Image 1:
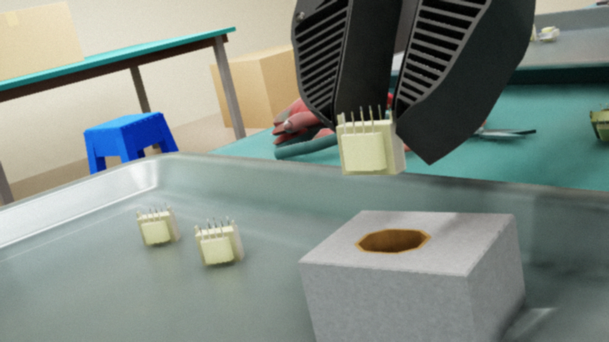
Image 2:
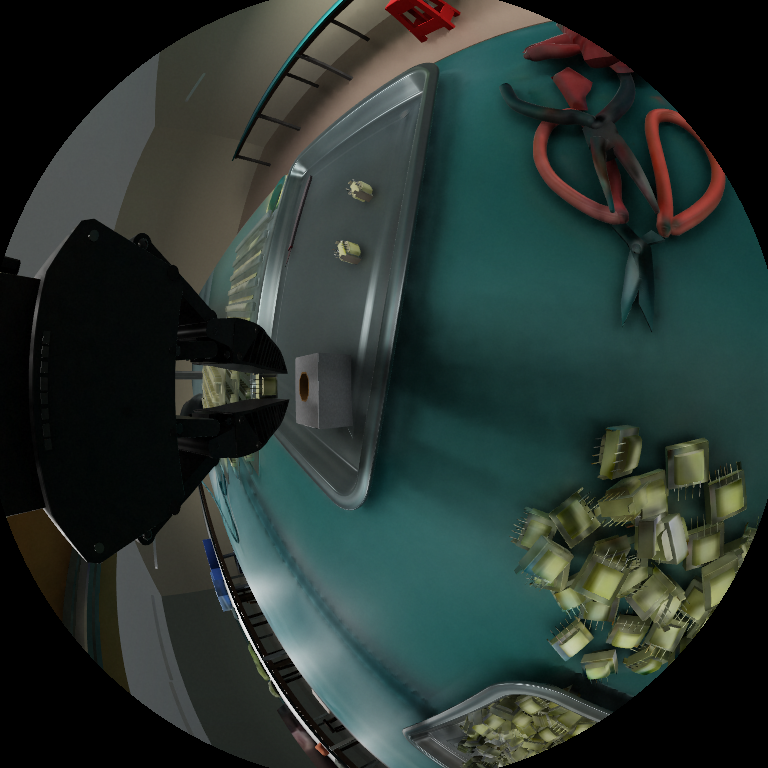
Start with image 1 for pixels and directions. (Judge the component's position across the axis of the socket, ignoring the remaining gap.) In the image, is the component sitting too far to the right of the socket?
No
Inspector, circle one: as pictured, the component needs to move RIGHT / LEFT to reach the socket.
Right
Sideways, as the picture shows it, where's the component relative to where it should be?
Too far left
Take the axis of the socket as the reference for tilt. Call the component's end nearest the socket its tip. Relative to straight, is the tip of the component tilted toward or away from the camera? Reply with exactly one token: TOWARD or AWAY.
TOWARD
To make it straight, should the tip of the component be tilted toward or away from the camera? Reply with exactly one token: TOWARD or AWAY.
AWAY
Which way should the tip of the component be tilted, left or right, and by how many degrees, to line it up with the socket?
Right, 3 degrees
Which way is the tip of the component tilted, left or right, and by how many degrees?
Left, 3 degrees
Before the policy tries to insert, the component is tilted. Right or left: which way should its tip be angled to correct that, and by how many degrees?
Right, 3 degrees
